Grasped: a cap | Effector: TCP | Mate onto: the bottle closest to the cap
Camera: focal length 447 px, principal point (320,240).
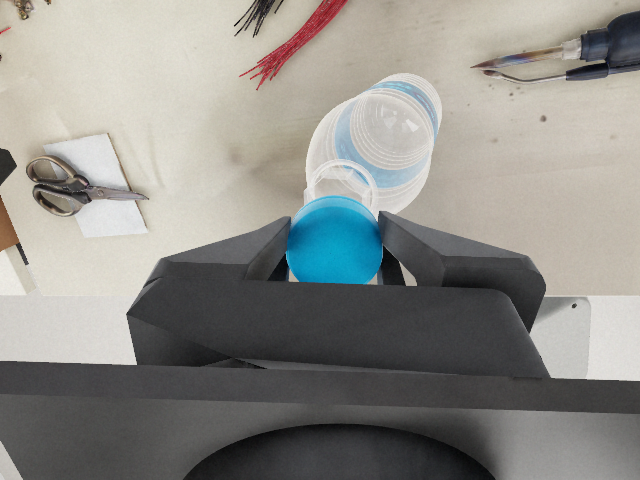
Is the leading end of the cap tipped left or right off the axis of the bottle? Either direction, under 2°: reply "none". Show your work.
Leading end at (334,238)
10 mm back along its center line: (334,249)
If it were straight, that would be at (326,250)
The difference has a component of 7.3 px right
At about 2.88 px/mm, that's 7.3 / 2.88 = 2.5 mm
Its back end leans asin(2.5 / 10) = 14° that way, so its leading end points left
Answer: Left

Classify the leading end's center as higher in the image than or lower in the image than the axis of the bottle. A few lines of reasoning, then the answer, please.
Leading end at (334,238), bottle at (334,205)
Gap along the axis ≈ 22.0 mm
Pushed straight on, it lands at (348,215)
Its miss has a component of 8.4 px down in the image
Scale that way ≈ 2.32 px/mm
Offset = 8.4 / 2.32 = 3.6 mm
Answer: Lower
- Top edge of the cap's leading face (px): (334,194)
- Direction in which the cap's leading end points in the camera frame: [0.03, -0.37, 0.93]
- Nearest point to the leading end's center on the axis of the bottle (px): (318,227)
